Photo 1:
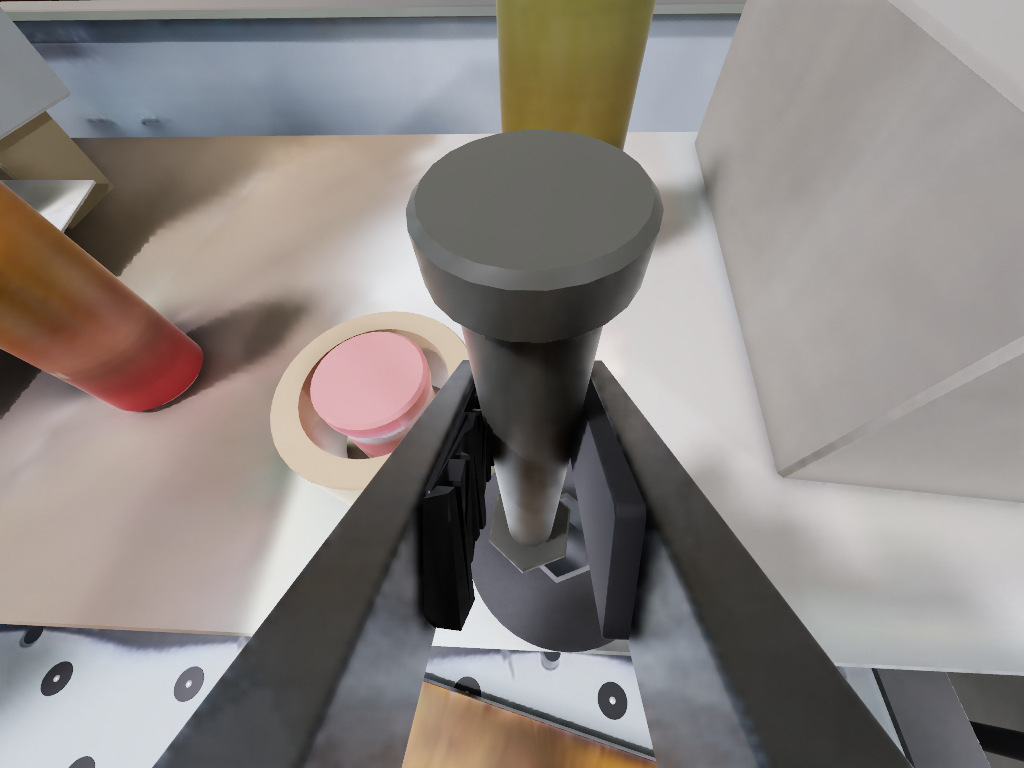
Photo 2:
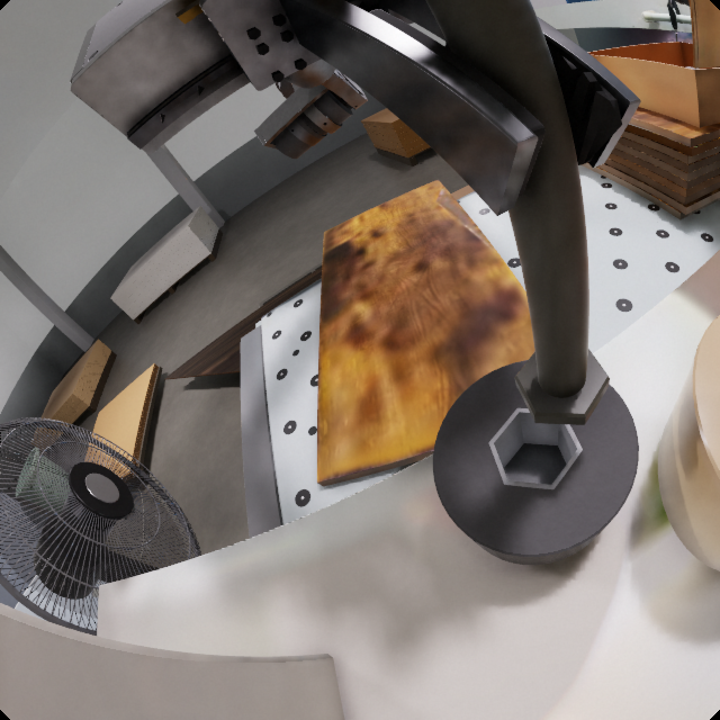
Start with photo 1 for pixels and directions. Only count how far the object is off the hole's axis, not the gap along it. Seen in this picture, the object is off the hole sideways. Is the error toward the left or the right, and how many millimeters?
Toward the left, 15.0 mm
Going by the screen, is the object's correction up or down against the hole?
The correction is up on the screen.
